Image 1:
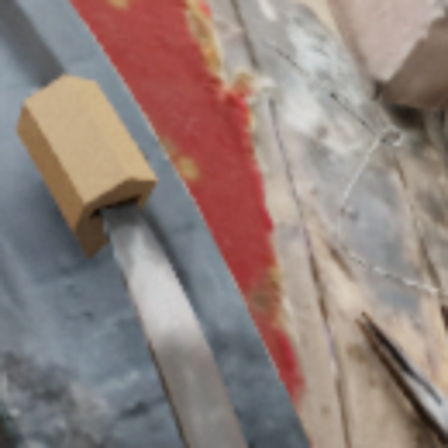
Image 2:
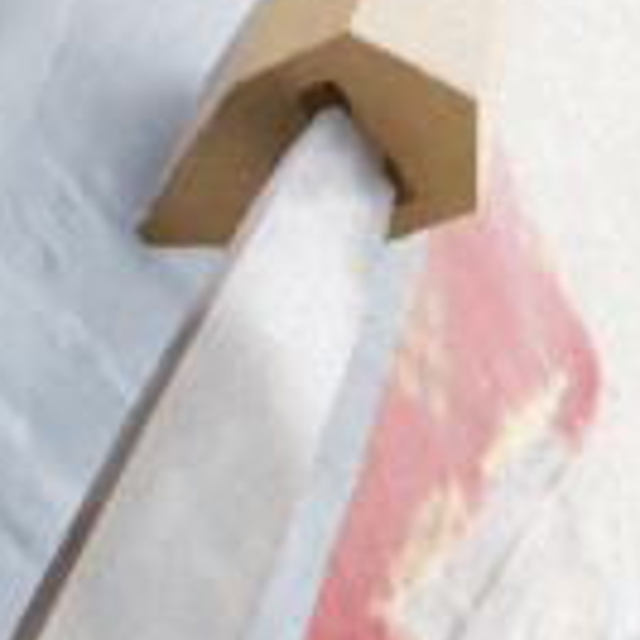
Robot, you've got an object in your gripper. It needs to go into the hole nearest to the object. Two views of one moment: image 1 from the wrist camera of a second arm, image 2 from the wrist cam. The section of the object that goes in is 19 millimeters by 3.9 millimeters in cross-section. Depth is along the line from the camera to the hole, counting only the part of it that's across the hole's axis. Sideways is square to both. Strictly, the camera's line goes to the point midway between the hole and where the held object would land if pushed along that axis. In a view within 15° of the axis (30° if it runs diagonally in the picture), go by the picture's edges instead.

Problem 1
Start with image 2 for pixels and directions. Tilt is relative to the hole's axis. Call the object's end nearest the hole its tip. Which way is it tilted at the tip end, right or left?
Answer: right
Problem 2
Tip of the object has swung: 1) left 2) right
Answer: 2
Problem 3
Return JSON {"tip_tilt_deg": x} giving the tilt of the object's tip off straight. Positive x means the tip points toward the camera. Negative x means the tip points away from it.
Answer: {"tip_tilt_deg": -5}
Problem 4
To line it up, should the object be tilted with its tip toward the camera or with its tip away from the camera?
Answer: Tilt it 5° with its tip toward the camera.
